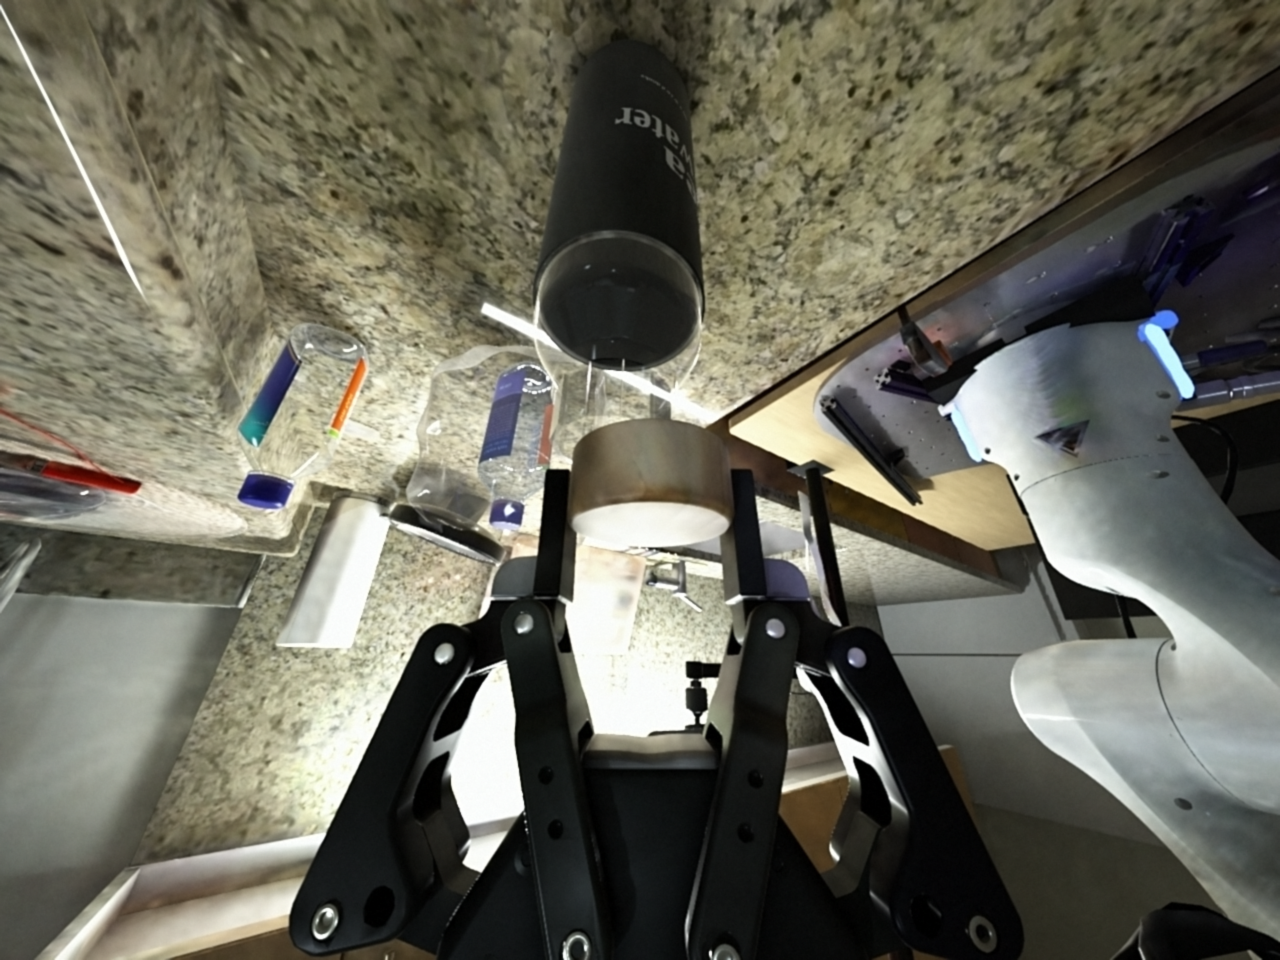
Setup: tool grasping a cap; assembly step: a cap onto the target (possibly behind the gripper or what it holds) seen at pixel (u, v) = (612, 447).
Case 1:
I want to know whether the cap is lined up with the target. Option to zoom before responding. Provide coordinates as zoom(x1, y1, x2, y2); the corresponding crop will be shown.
zoom(460, 230, 850, 620)
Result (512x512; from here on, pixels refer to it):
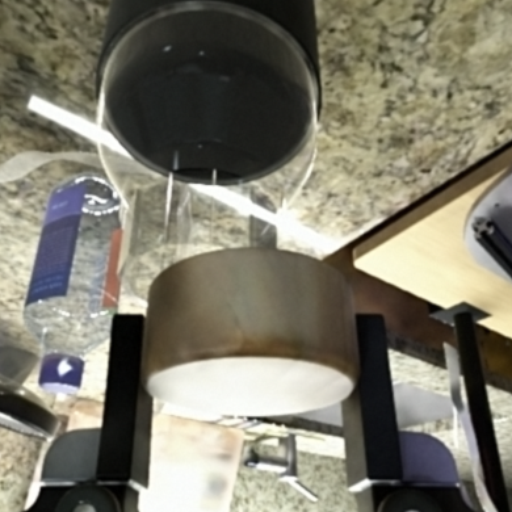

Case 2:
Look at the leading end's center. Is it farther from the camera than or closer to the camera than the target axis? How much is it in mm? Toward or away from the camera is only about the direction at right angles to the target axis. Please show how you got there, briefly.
Leading end at (249, 300), target at (199, 285)
Gap along the axis ≈ 8.8 mm
Pushed straight on, it lands at (249, 270)
Its miss has a component of 16.9 px closer to the camera
Scale that way ≈ 1.98 px/mm
Offset = 16.9 / 1.98 = 8.5 mm
Answer: closer, 8.5 mm

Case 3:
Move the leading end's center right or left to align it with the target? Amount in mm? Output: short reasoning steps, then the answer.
Leading end at (249, 300), target at (199, 285)
Gap along the axis ≈ 8.8 mm
Pushed straight on, it lands at (249, 270)
Its miss has a component of 49.5 px right
Scale that way ≈ 3.84 px/mm
Offset = 49.5 / 3.84 = 12.9 mm
Answer: left, 12.9 mm

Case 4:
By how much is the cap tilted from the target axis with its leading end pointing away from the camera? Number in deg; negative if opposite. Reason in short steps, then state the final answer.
If it were straight, the cap would be seen about 62° from end-on
It's seen about 63° from end-on
Its back end leans 63 - 62 = 1° farther from the camera, so its leading end points closer to the camera
Answer: -1

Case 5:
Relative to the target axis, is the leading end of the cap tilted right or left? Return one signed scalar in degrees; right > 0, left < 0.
-1
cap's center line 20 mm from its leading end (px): (250, 378)
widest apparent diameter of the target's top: 161 px
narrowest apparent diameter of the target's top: 81 px
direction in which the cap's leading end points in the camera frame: [0.01, -0.92, 0.40]
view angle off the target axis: 60°
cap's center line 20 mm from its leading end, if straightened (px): (249, 377)
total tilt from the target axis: 2°
